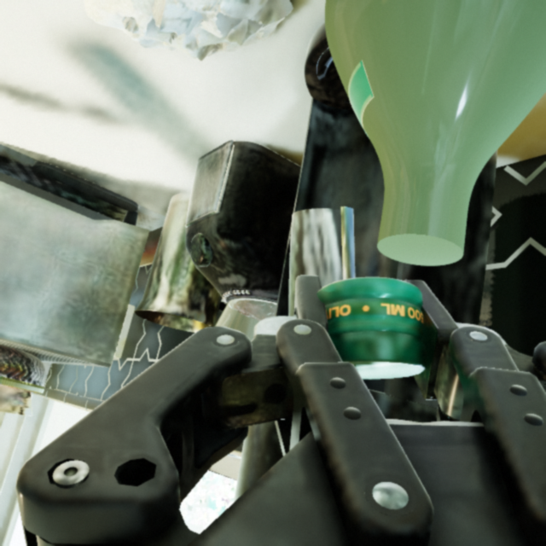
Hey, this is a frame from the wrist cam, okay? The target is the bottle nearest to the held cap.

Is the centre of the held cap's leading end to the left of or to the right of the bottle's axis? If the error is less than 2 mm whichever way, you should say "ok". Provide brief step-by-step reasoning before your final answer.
Leading end at (367, 293), bottle at (419, 250)
Gap along the axis ≈ 15.7 mm
Pushed straight on, it lands at (375, 244)
Its miss has a component of 44.5 px left
Scale that way ≈ 3.37 px/mm
Offset = 44.5 / 3.37 = 13.2 mm
Answer: left

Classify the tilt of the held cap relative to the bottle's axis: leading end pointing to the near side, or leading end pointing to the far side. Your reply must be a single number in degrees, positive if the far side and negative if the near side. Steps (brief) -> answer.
If it were straight, the held cap would be seen about 74° from end-on
It's seen about 72° from end-on
Its rear end leans 74 - 72 = 2° to the near side, so its leading end points to the far side
Answer: 2

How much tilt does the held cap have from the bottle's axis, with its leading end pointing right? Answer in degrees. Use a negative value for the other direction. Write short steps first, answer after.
Leading end at (367, 293)
20 mm back along its center line: (370, 360)
If it were straight, that would be at (357, 359)
The difference has a component of 12.5 px right
At about 3.57 px/mm, that's 12.5 / 3.57 = 3.5 mm
Its rear end leans asin(3.5 / 20) = 10° that way, so its leading end points left
Answer: -10

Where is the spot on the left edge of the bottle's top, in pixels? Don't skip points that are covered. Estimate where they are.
(376, 245)

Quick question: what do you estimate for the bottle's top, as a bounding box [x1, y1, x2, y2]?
[376, 233, 463, 265]

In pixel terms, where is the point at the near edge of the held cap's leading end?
(367, 275)

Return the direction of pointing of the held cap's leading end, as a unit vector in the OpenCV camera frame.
[0.03, -0.94, 0.35]

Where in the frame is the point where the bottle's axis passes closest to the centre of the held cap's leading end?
(412, 300)
